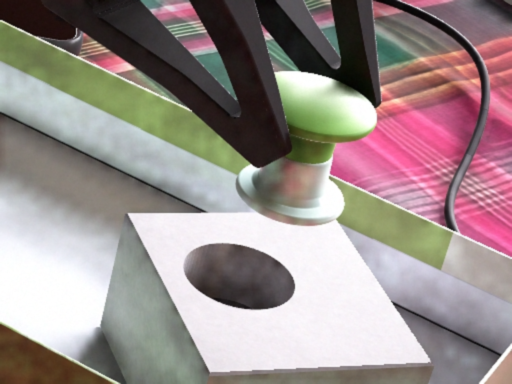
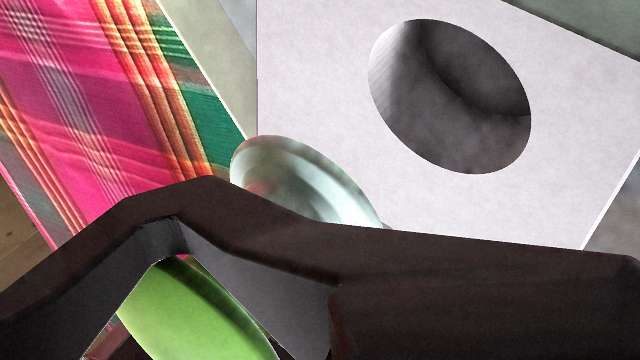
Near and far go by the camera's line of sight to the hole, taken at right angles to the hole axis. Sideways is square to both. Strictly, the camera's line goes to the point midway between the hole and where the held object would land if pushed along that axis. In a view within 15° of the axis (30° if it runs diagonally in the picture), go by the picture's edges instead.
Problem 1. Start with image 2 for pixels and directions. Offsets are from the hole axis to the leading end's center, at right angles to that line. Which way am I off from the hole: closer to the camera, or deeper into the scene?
Deeper into the scene.

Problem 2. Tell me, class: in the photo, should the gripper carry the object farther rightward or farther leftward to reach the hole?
It should carry it farther rightward.

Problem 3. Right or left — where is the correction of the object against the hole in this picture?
Right
